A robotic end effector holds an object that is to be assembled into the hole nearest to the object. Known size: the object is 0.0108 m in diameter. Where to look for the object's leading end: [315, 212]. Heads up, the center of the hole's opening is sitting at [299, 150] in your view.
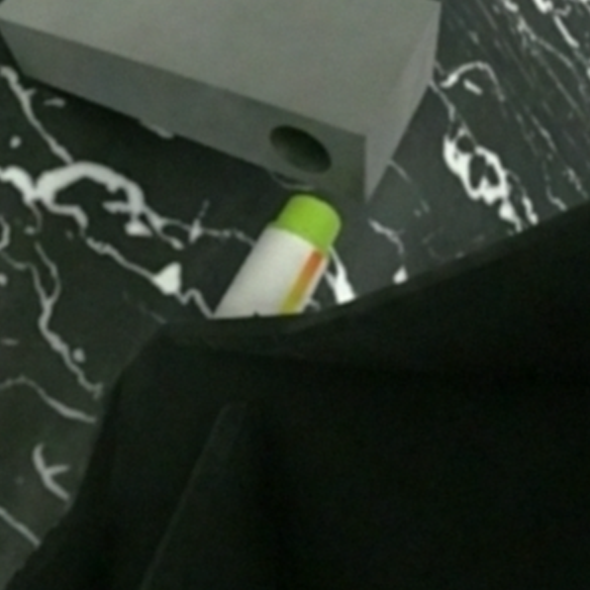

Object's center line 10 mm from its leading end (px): [286, 263]
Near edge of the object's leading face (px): [323, 201]
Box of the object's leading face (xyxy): [291, 194, 341, 229]
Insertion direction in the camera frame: [0.45, -0.74, 0.50]
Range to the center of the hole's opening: 9.9 cm
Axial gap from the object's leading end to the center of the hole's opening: 9.5 mm
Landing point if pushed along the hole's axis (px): [341, 167]
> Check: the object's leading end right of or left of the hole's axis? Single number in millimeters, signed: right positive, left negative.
7.4
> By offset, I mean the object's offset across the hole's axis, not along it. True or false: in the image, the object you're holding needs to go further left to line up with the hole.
True
